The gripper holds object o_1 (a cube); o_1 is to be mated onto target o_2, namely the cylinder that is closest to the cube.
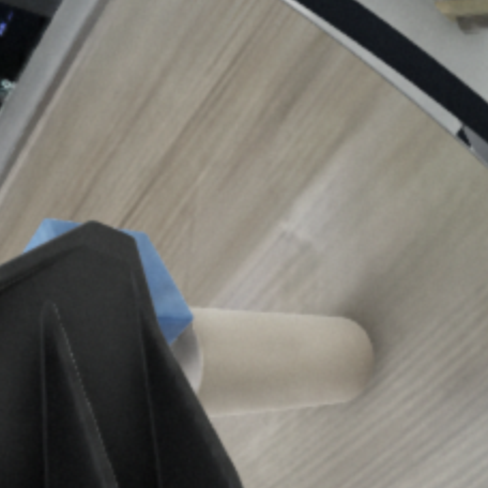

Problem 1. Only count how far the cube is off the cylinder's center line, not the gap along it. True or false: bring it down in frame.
True
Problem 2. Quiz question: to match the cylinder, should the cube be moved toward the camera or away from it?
Away from it
